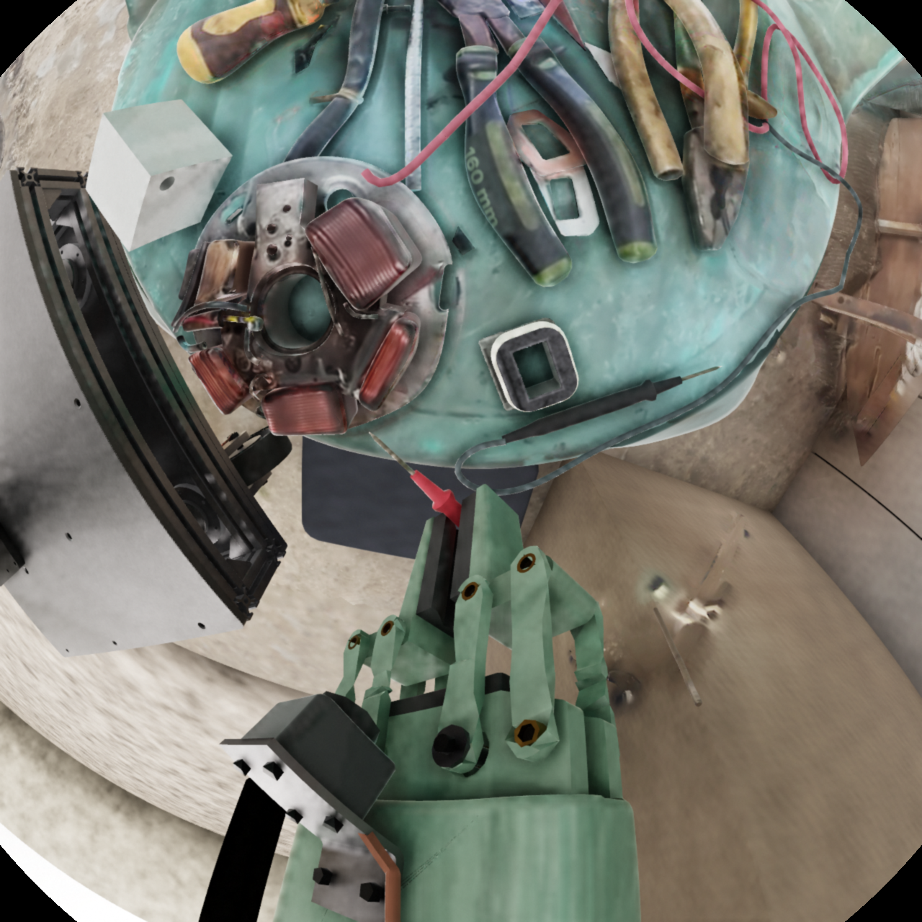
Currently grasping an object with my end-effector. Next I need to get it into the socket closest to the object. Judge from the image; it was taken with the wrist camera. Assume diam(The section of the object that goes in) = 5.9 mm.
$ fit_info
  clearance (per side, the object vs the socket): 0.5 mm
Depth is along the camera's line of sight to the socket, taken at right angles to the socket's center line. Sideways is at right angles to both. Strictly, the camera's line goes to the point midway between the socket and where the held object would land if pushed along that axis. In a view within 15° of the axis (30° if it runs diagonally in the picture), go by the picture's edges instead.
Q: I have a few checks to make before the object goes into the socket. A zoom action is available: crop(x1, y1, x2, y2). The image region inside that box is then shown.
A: crop(60, 100, 520, 560)
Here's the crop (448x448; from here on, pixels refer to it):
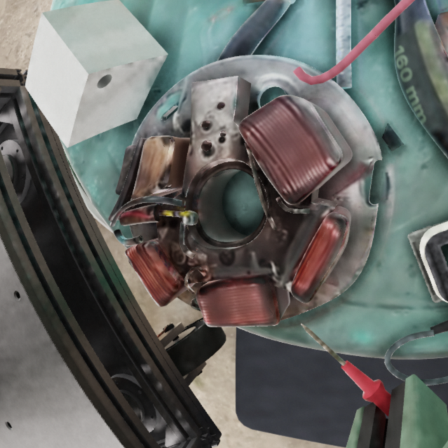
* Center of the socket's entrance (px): (104, 81)
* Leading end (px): (299, 322)
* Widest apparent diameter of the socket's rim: 18 px
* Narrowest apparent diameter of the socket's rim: 9 px
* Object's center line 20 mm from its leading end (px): (337, 357)
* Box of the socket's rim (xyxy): [97, 74, 111, 88]
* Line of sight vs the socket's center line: 54 degrees
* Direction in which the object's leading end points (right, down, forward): [-0.67, -0.66, -0.35]

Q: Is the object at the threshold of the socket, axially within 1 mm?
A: No
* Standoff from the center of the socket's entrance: 0.1265 m
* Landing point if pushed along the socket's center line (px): (104, 92)
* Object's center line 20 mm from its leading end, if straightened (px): (334, 360)

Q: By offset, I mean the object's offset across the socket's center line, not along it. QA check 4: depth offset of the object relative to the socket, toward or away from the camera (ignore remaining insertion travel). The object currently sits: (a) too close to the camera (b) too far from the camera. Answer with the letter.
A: b

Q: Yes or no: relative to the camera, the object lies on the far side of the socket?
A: Yes

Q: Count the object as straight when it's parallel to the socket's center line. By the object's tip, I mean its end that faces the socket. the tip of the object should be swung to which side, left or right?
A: right

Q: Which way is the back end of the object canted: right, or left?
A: It's canted right.
